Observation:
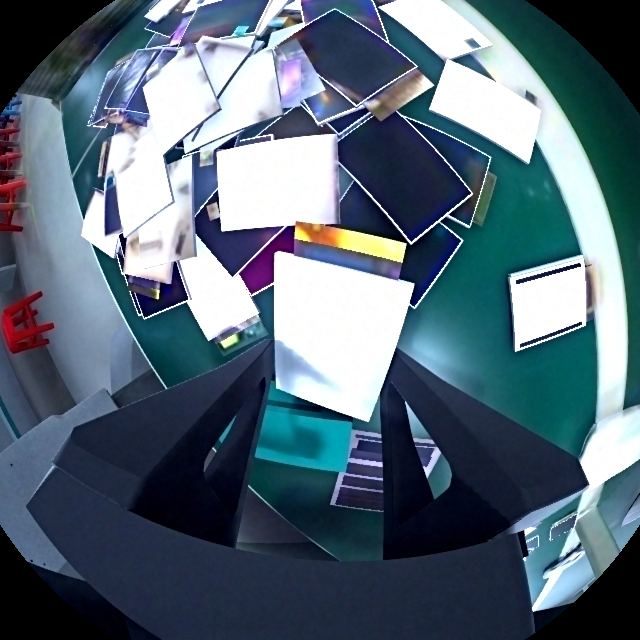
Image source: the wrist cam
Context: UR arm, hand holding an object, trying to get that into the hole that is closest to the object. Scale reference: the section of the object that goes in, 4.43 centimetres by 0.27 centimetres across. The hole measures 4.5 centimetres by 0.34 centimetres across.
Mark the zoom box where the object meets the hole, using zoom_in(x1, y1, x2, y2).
zoom_in(200, 150, 540, 490)
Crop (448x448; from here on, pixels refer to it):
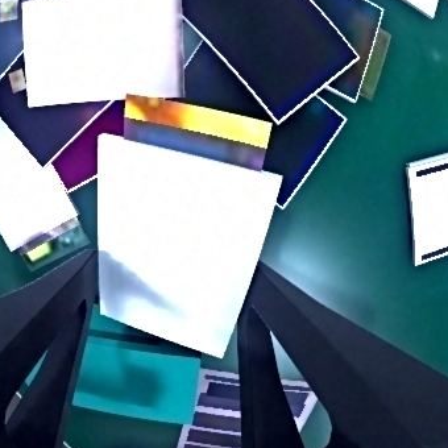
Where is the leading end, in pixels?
(160, 334)
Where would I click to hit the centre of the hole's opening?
(102, 334)
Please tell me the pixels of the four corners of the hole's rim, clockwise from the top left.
(50, 321), (162, 338), (160, 346), (47, 327)
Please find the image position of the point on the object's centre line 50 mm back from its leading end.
(180, 204)
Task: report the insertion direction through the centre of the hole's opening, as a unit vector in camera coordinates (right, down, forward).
[0.03, 0.83, 0.55]
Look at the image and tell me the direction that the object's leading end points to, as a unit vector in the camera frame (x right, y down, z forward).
[-0.09, 0.83, 0.55]
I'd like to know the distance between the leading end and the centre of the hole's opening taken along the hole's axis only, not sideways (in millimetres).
10.6 mm
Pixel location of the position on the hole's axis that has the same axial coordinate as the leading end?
(98, 315)
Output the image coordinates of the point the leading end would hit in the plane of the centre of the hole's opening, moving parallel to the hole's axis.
(160, 352)
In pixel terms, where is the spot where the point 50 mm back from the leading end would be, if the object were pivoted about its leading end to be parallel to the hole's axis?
(155, 203)
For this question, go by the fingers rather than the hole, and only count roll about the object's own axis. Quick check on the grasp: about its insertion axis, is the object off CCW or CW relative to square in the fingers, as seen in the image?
CW
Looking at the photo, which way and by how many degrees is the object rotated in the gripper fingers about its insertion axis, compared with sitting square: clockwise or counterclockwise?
clockwise, 19°
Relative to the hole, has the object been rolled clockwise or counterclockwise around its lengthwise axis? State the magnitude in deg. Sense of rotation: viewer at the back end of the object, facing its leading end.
clockwise, 12 degrees
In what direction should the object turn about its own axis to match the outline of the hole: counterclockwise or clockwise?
counterclockwise
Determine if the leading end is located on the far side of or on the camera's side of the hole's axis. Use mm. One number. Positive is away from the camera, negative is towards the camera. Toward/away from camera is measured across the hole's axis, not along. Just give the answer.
-11.7
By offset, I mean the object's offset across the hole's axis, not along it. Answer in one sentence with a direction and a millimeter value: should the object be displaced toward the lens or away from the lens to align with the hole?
It should be displaced 11.7 mm away from the lens.
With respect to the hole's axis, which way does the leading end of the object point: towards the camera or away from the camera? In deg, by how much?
away, 1 degree
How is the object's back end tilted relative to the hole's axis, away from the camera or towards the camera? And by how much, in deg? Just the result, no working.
towards, 1 degree
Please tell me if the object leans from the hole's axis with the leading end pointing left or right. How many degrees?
left, 7 degrees
